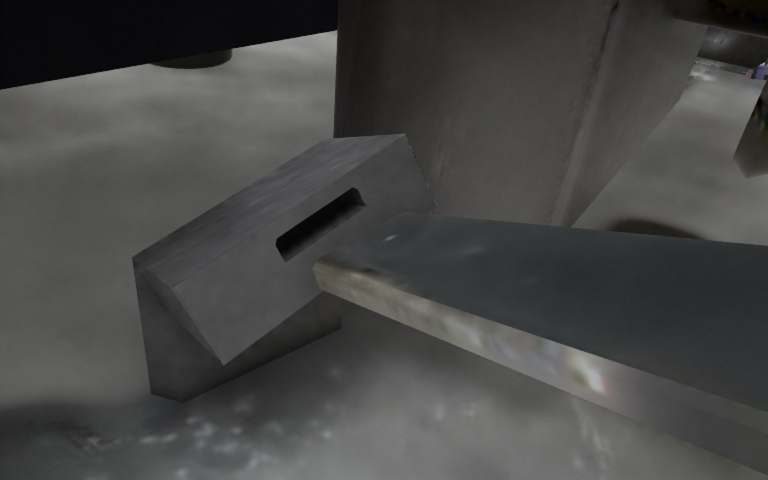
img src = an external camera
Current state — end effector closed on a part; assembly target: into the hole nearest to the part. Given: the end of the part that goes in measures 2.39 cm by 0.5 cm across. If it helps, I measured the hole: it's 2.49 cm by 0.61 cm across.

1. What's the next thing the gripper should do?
Twist the part 7° anticlockwise, as seen from its rear end. Move the part 3 mm toward the top of the picture and 5 mm away from the viewer. Then guide it straight in.
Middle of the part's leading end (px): (360, 247)
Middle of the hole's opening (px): (321, 223)
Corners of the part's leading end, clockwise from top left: (306, 263), (400, 210), (408, 233), (316, 287)
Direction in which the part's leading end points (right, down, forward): [-0.54, -0.10, 0.84]
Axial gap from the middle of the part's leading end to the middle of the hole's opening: 29 mm
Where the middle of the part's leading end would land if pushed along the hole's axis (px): (298, 232)
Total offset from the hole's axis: 6 mm
